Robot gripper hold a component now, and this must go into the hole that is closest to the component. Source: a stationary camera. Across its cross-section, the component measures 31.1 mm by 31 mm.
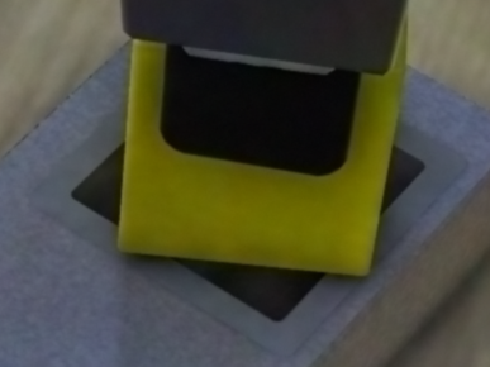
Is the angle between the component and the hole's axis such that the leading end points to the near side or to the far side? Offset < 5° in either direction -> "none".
none
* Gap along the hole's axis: 1.5 mm
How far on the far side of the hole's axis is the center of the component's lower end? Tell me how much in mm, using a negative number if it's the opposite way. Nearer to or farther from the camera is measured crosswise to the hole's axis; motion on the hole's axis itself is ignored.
0.7
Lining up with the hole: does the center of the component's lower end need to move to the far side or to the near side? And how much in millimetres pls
0.7 mm to the near side
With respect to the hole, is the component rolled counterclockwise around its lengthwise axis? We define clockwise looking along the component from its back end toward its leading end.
Yes
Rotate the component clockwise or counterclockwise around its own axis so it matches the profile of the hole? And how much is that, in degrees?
32.4° clockwise
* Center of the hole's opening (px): [249, 179]
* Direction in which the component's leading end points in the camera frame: [-0.10, 0.66, 0.75]
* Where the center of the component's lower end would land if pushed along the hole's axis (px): [250, 175]
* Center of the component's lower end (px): [251, 168]
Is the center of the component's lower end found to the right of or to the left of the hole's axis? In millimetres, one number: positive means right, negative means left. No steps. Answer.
0.1
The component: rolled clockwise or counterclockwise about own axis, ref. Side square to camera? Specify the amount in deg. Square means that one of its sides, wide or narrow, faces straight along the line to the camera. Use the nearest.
1.7° counterclockwise
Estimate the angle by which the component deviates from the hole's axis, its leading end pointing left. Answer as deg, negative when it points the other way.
1.6
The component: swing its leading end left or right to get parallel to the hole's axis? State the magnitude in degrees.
1.6° right
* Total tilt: 1.6°
